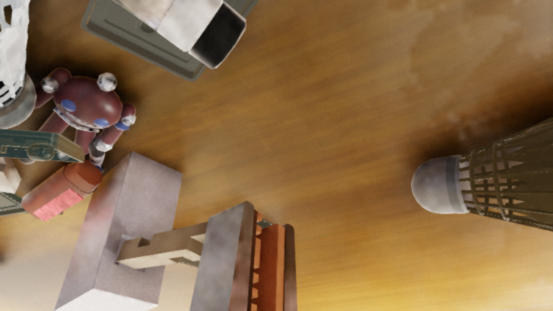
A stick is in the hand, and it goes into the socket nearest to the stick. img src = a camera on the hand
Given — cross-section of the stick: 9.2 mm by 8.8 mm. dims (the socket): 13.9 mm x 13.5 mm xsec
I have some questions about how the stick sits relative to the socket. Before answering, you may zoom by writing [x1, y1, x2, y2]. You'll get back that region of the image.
[90, 200, 200, 310]
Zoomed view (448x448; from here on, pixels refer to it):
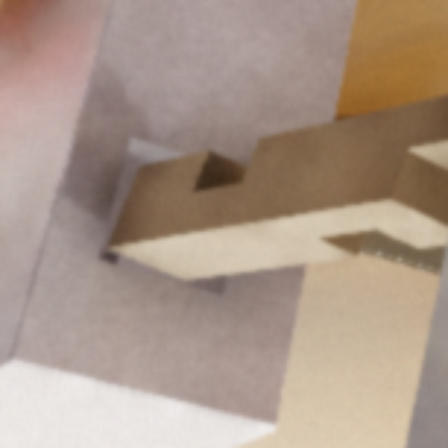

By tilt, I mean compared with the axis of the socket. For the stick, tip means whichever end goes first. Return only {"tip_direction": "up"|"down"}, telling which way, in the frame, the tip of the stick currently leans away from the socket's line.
{"tip_direction": "up"}

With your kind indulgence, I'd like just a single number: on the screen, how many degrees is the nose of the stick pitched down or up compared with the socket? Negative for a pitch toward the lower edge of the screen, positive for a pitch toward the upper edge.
+10.0°

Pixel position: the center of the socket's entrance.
(176, 216)

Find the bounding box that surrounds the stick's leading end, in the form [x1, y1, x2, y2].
[106, 166, 215, 280]

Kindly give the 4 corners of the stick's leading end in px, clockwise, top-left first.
(139, 166), (215, 199), (184, 280), (106, 247)

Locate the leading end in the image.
(162, 223)

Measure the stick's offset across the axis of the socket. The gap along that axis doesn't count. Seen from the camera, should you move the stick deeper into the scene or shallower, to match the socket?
Deeper

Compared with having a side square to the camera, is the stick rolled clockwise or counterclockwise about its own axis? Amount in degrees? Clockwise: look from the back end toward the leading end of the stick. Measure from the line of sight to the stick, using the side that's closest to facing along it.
Clockwise, 30.9°

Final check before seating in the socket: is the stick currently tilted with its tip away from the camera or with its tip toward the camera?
It is tilted with its tip 4.2° away from the camera.

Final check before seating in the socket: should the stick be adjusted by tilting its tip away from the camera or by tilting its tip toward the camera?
It should be adjusted by tilting its tip 4.2° toward the camera.

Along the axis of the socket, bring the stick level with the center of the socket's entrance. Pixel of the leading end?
(152, 228)

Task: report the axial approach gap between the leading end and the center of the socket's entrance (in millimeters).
2.1 mm

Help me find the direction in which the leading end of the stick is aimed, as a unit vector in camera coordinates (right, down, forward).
[-0.71, 0.24, 0.66]
